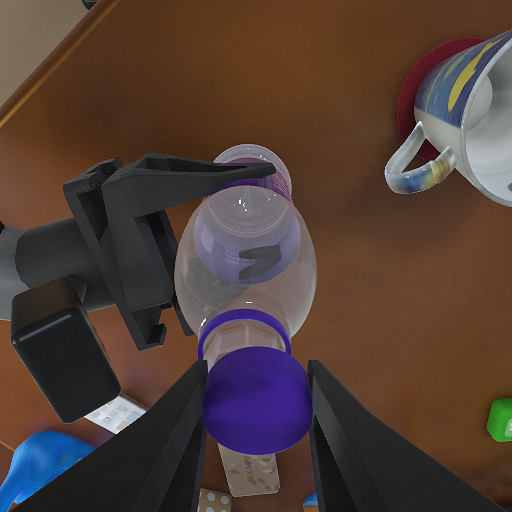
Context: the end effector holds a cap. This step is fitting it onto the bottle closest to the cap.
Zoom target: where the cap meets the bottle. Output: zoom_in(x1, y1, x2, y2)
zoom_in(170, 300, 370, 500)
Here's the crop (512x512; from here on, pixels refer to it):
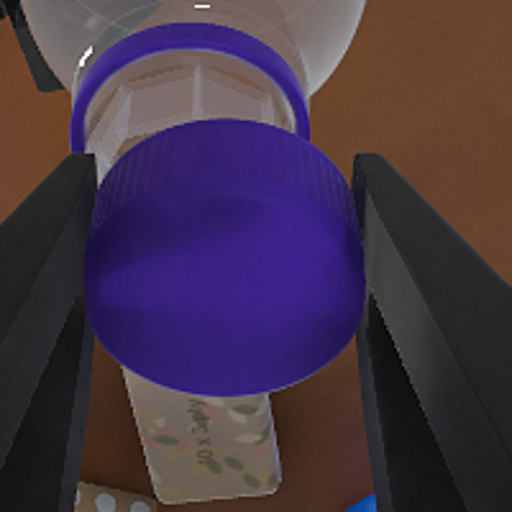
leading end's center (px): [224, 223]
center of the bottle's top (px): [189, 198]
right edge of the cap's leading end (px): [355, 224]
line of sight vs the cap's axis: 44 degrees
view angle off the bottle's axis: 43 degrees
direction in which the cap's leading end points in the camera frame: [0.00, -0.42, 0.91]
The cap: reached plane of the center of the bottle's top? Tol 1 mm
yes
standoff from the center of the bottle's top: 0.9 mm
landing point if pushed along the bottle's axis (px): [224, 217]
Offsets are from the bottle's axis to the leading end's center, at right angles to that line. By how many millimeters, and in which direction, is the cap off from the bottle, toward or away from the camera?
2.8 mm away from the camera
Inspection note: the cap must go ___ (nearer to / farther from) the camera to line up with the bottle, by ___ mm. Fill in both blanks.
Nearer to, 2.8 mm
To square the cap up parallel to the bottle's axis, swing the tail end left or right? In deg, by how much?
1 degree right
